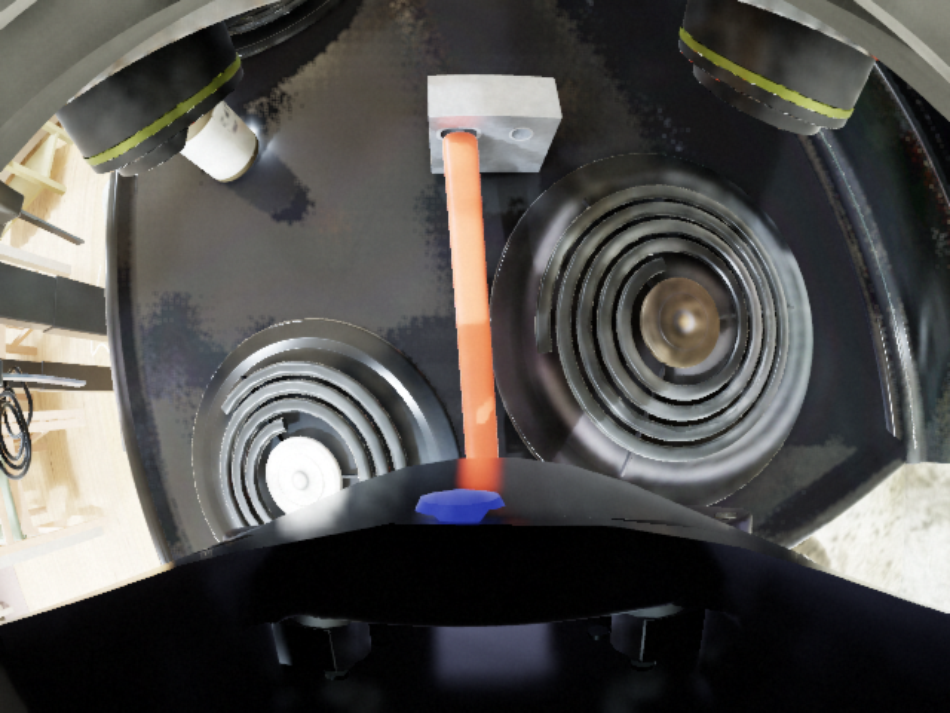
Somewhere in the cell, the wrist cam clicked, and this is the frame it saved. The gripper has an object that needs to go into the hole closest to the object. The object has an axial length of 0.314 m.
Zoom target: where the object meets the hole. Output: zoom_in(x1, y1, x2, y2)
zoom_in(370, 100, 520, 250)
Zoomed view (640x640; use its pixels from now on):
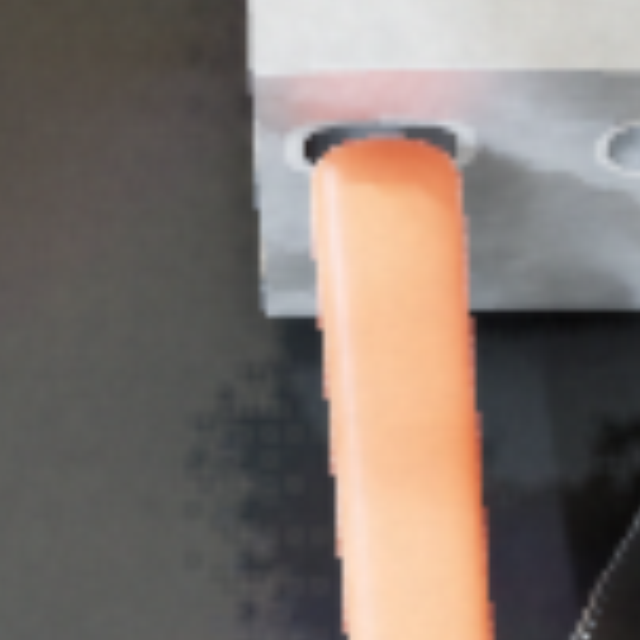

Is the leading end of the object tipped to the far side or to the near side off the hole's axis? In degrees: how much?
far side, 1°

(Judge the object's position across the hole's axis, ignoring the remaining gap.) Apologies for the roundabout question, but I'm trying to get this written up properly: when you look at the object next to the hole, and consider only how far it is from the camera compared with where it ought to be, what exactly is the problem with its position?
It's too close to the camera

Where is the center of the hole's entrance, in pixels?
[381, 147]

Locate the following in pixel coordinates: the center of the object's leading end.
[382, 147]

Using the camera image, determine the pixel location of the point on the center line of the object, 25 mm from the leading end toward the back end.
[396, 330]

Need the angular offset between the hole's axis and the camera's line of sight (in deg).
55°

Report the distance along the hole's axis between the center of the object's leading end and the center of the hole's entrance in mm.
1 mm

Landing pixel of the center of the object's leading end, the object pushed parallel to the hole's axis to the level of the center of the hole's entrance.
[381, 137]
